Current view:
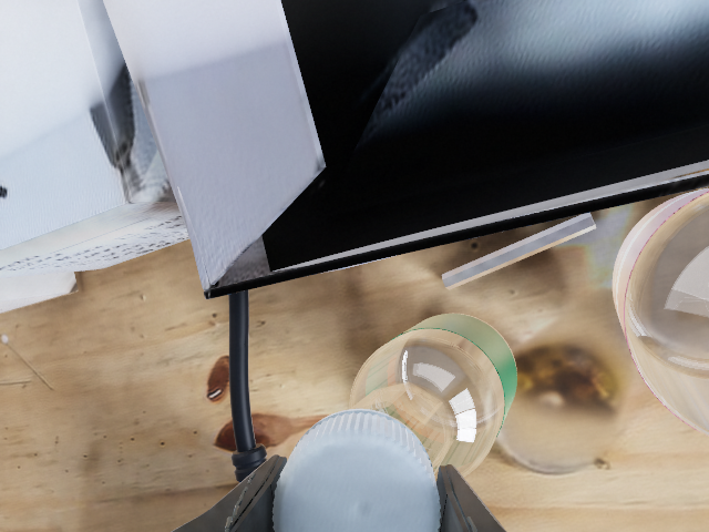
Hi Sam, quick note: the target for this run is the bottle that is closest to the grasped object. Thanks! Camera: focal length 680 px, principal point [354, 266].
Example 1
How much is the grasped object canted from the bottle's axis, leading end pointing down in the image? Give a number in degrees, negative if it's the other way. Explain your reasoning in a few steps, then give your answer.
Leading end at [359, 482]
20 mm back along its center line: [356, 511]
If it were straight, that would be at [326, 521]
The difference has a component of 12.3 px up in the image
At about 5.18 px/mm, that's 12.3 / 5.18 = 2.4 mm
Its tail end leans asin(2.4 / 20) = 7° that way, so its leading end points down in the image
So: 7
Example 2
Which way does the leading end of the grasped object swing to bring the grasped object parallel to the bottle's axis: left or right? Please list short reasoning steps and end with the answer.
Leading end at [359, 482]
20 mm back along its center line: [356, 511]
If it were straight, that would be at [326, 521]
The difference has a component of 28.1 px right
At about 5.08 px/mm, that's 28.1 / 5.08 = 5.5 mm
Its tail end leans asin(5.5 / 20) = 16° that way, so its leading end points left
So: Right
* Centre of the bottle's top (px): [382, 455]
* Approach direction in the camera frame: [0.32, -0.07, 0.94]
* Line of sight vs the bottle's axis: 25 deg
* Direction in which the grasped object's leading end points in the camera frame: [0.04, 0.05, 1.00]
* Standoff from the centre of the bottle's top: 16.6 mm
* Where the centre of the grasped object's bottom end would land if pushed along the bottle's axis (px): [381, 457]
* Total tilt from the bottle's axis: 18 deg
